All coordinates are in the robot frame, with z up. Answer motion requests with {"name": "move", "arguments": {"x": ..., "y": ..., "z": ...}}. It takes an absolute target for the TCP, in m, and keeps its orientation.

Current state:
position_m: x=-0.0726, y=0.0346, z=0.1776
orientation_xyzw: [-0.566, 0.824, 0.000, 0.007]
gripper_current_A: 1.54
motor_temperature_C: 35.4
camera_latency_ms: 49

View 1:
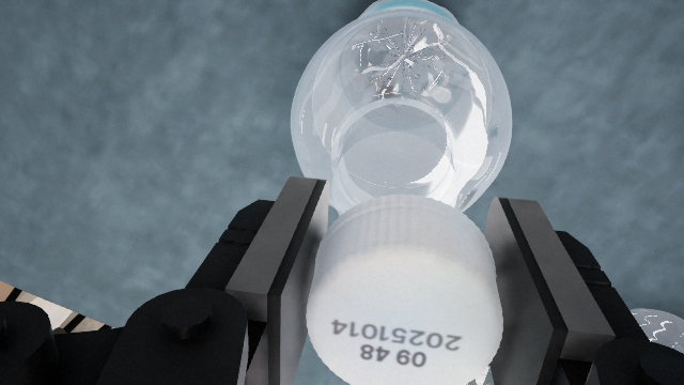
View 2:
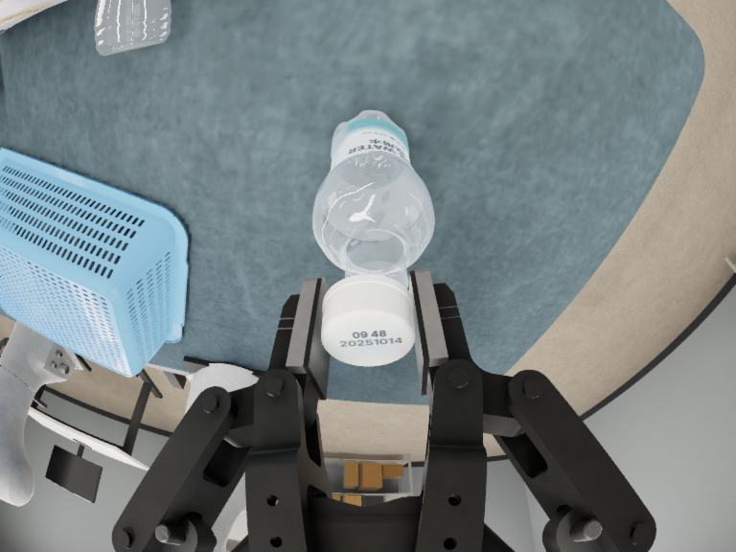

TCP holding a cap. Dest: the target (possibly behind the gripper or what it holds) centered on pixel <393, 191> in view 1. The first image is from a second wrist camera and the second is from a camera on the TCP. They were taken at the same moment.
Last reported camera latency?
49 ms
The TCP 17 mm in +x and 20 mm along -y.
{"name": "move", "arguments": {"x": -0.0556, "y": 0.0146, "z": 0.1776}}
